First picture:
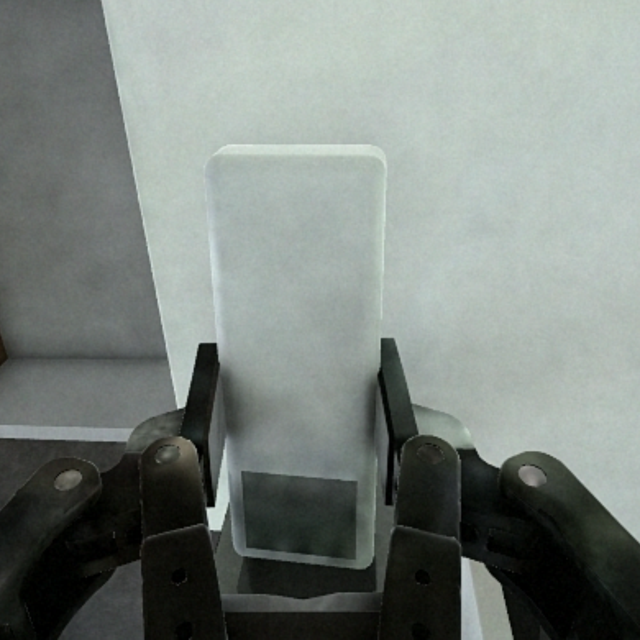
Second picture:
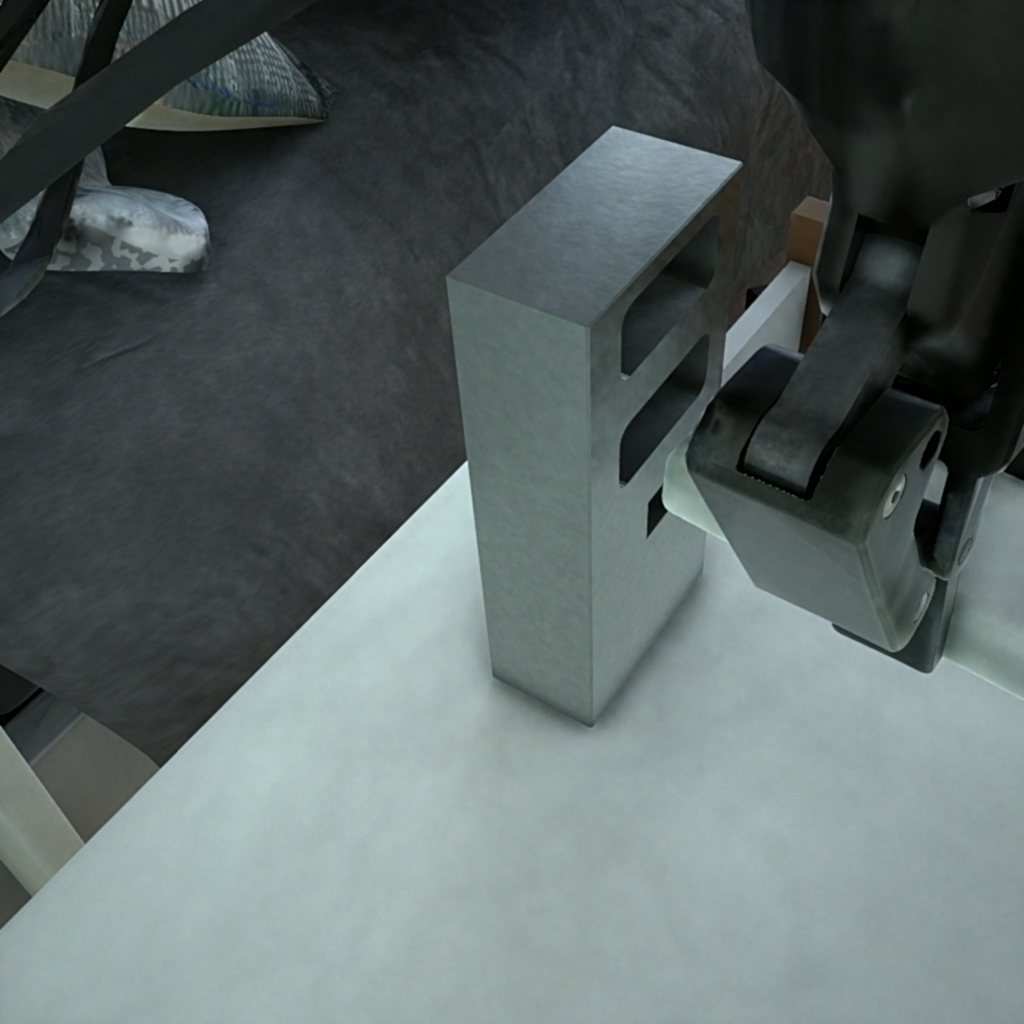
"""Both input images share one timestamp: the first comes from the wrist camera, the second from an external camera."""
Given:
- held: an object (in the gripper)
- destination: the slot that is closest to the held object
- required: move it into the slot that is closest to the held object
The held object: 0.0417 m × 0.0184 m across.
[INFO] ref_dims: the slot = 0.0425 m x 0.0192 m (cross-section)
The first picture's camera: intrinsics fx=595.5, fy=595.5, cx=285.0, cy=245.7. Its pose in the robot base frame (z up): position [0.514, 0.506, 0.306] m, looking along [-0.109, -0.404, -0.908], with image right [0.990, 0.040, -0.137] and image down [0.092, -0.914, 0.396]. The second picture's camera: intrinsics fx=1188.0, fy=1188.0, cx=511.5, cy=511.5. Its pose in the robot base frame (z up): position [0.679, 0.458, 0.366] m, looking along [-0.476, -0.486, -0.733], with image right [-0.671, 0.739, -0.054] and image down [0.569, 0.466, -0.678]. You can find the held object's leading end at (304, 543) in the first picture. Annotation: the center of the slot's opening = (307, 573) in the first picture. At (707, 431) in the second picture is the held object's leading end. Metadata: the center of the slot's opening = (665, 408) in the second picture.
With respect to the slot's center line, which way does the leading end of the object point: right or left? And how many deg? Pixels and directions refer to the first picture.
left, 5°
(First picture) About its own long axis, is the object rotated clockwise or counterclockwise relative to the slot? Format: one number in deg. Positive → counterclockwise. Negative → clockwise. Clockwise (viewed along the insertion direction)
-1
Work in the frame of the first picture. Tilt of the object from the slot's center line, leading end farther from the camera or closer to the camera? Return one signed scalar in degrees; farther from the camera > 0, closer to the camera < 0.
-1
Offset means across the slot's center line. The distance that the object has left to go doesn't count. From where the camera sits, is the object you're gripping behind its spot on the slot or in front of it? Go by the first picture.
Behind
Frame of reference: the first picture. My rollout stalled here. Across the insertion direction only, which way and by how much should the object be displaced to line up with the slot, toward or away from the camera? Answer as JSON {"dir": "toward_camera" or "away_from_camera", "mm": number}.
{"dir": "toward_camera", "mm": 1.7}
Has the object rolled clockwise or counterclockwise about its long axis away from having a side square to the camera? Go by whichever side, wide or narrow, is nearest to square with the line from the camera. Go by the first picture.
clockwise
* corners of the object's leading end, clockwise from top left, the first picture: (246, 516), (371, 528), (369, 574), (234, 558)
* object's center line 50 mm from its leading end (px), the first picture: (301, 406)
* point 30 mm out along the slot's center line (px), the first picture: (297, 500)
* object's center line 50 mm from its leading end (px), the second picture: (910, 530)
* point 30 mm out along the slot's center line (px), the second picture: (785, 455)
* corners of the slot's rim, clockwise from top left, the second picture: (710, 325), (705, 387), (618, 494), (619, 433)
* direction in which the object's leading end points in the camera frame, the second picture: [-0.79, -0.45, 0.42]
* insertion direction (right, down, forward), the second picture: [-0.83, -0.38, 0.41]
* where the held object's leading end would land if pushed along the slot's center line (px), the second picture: (665, 414)
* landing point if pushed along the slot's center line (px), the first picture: (307, 568)
